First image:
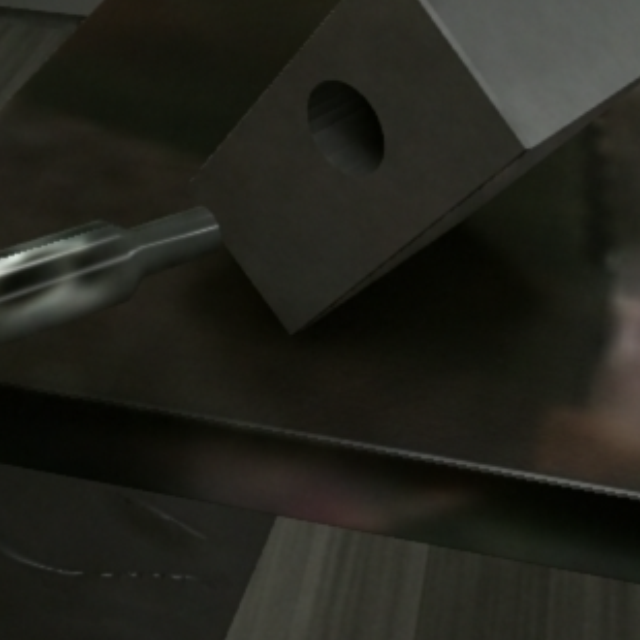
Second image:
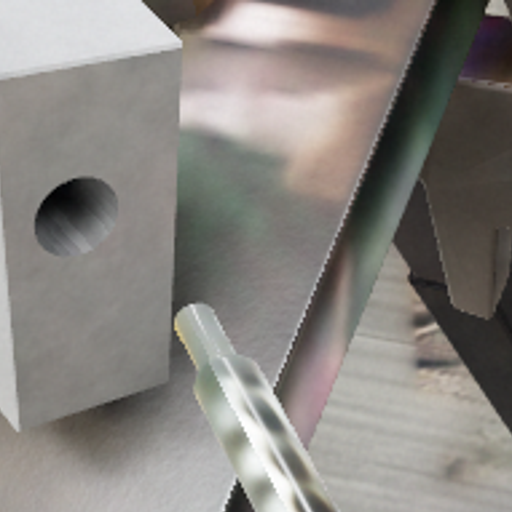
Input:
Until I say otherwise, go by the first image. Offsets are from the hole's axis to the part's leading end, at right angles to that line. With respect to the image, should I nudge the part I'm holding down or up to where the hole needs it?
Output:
up
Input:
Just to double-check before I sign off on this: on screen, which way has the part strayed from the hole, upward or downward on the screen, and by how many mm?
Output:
Downward, 2.6 mm
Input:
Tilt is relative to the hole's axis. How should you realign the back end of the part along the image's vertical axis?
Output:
Tilt it down
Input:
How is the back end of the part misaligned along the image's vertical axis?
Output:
Tilted up
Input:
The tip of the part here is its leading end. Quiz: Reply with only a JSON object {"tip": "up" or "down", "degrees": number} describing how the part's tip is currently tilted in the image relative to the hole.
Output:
{"tip": "down", "degrees": 10}
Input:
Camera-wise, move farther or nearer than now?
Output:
Farther
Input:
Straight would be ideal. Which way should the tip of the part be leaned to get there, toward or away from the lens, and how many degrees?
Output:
Away from the lens, 6°
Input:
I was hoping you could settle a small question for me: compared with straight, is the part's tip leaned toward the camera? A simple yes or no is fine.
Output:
Yes
